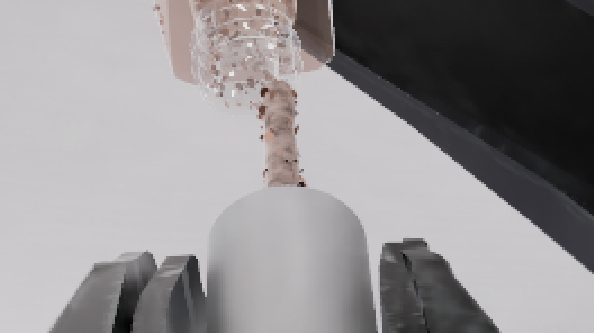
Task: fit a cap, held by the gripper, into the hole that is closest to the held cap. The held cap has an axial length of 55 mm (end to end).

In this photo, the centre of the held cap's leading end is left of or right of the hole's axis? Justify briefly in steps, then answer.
Leading end at [276, 92], hole at [248, 88]
Gap along the axis ≈ 2.9 mm
Pushed straight in, it lands at [275, 71]
Its miss has a component of 27.8 px right
Scale that way ≈ 9.4 px/mm
Offset = 27.8 / 9.4 = 3.0 mm
Answer: right
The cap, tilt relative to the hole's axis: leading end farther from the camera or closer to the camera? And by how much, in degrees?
farther, 15°
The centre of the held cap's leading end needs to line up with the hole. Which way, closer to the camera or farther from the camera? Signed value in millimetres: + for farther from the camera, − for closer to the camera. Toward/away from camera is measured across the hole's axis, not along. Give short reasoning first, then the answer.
Leading end at [276, 92], hole at [248, 88]
Gap along the axis ≈ 2.9 mm
Pushed straight in, it lands at [275, 71]
Its miss has a component of 15.6 px closer to the camera
Scale that way ≈ 6.03 px/mm
Offset = 15.6 / 6.03 = 2.6 mm
Answer: 2.6
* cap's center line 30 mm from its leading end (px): [288, 287]
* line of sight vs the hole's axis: 50°
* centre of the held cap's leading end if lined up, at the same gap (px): [249, 109]
